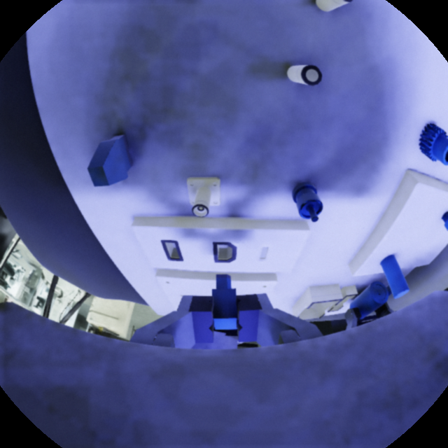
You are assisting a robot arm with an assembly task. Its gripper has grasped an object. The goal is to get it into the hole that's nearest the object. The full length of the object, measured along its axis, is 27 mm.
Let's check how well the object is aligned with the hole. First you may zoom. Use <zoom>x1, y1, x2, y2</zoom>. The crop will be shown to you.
<zoom>150, 210, 290, 350</zoom>
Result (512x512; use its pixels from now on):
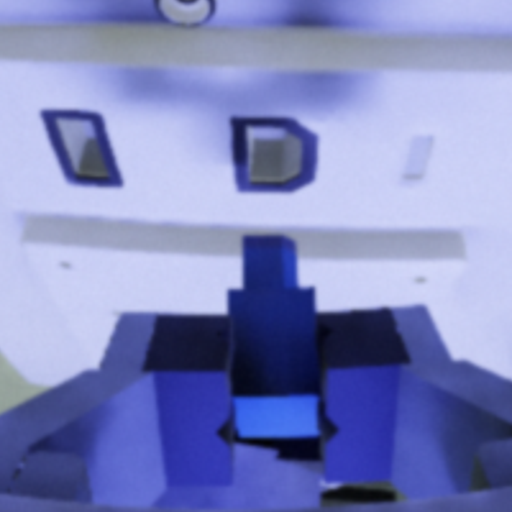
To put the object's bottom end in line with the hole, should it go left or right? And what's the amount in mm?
0.2 mm left
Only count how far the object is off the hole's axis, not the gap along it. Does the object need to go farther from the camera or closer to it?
Farther from the camera, by 4.6 mm.
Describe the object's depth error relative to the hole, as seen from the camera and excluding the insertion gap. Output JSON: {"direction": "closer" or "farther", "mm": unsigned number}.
{"direction": "closer", "mm": 4.6}
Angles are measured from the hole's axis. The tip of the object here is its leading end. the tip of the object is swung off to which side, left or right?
left
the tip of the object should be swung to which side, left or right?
right
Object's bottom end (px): (270, 261)
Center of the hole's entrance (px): (274, 158)
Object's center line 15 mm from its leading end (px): (274, 345)
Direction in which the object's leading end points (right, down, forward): [-0.03, -0.68, 0.73]
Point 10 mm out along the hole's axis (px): (272, 203)
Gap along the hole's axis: 24.2 mm
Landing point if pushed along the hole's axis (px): (276, 143)
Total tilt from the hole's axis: 5 deg
